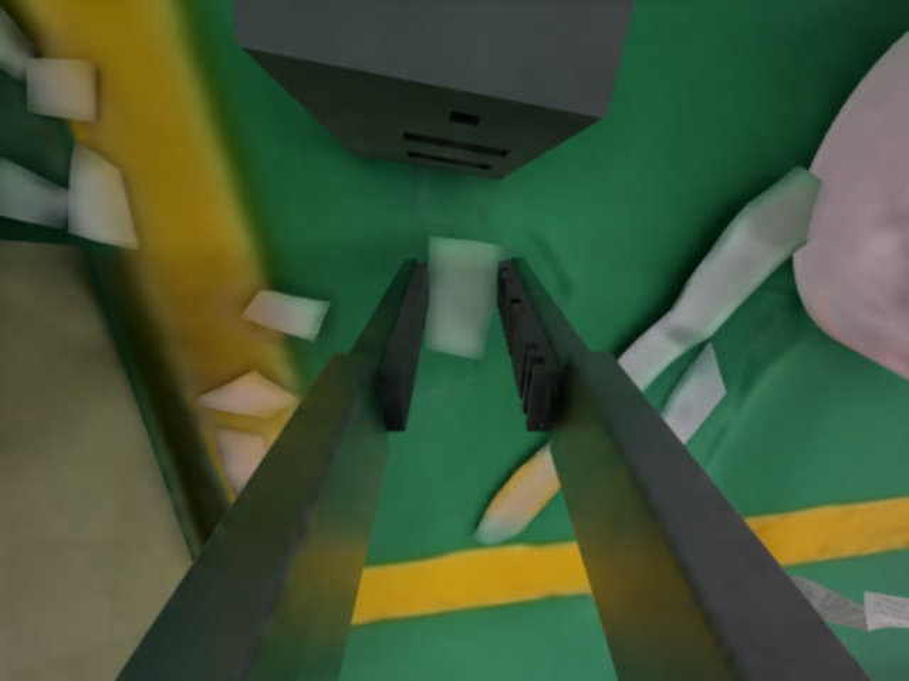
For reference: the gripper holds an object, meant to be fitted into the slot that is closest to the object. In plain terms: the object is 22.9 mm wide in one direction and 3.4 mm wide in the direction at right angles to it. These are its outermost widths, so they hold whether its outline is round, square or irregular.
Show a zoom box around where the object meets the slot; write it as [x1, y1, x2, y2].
[330, 70, 650, 390]
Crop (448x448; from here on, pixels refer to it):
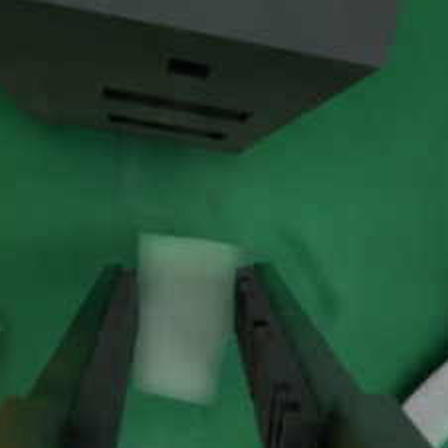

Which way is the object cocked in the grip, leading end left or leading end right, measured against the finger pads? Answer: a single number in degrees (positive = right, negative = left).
+9

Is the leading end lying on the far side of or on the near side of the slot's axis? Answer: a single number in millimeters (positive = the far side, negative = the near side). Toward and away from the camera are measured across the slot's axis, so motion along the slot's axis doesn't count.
-0.4

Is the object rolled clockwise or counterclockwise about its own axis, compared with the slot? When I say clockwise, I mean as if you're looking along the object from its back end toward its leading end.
counterclockwise

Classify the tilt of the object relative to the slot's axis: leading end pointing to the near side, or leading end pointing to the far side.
far side

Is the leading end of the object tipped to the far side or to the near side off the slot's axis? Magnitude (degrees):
far side, 4°

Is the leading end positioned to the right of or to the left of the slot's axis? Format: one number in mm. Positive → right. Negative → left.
+7.2

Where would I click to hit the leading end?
(194, 238)

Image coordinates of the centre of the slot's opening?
(175, 105)

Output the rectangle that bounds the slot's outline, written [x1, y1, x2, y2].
[98, 86, 250, 121]

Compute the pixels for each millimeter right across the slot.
5.3

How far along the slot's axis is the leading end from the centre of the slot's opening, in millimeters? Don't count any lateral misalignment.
23.4 mm

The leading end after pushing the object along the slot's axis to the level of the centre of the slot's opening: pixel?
(213, 111)

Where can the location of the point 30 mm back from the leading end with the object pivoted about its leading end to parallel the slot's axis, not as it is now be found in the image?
(175, 376)
